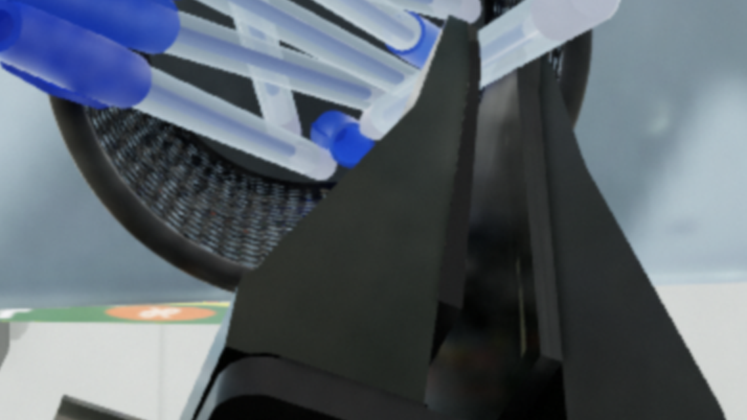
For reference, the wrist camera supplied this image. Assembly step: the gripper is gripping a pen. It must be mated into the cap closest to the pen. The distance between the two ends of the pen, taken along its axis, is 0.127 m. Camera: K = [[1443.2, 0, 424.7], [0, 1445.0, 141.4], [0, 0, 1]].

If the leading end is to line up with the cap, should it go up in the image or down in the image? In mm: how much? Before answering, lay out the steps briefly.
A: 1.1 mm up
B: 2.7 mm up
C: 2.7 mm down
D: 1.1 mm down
Leading end at (360, 132), cap at (351, 145)
Gap along the axis ≈ 1.1 mm
Pushed straight in, it lands at (360, 131)
Its miss has a component of 13.1 px up in the image
Scale that way ≈ 4.88 px/mm
Offset = 13.1 / 4.88 = 2.7 mm
Answer: C
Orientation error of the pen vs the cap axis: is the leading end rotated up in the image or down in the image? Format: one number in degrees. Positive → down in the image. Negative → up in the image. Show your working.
Leading end at (360, 132)
50 mm back along its center line: (425, 93)
If it were straight, that would be at (397, 159)
The difference has a component of 65.0 px up in the image
At about 5.87 px/mm, that's 65.0 / 5.87 = 11.1 mm
Its back end leans asin(11.1 / 50) = 13° that way, so its leading end points down in the image
Answer: 13
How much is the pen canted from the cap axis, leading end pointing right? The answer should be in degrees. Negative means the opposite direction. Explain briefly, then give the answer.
Leading end at (360, 132)
50 mm back along its center line: (425, 93)
If it were straight, that would be at (397, 159)
The difference has a component of 29.6 px right
At about 5.81 px/mm, that's 29.6 / 5.81 = 5.1 mm
Its back end leans asin(5.1 / 50) = 6° that way, so its leading end points left
Answer: -6
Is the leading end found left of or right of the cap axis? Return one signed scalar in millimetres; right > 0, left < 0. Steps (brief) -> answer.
Leading end at (360, 132), cap at (351, 145)
Gap along the axis ≈ 1.1 mm
Pushed straight in, it lands at (360, 131)
Its miss has a component of 8.3 px right
Scale that way ≈ 4.87 px/mm
Offset = 8.3 / 4.87 = 1.7 mm
Answer: 1.7
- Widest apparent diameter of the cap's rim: 37 px
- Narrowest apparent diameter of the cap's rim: 36 px
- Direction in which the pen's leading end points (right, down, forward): [-0.26, 0.13, 0.96]
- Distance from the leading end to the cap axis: 3.2 mm
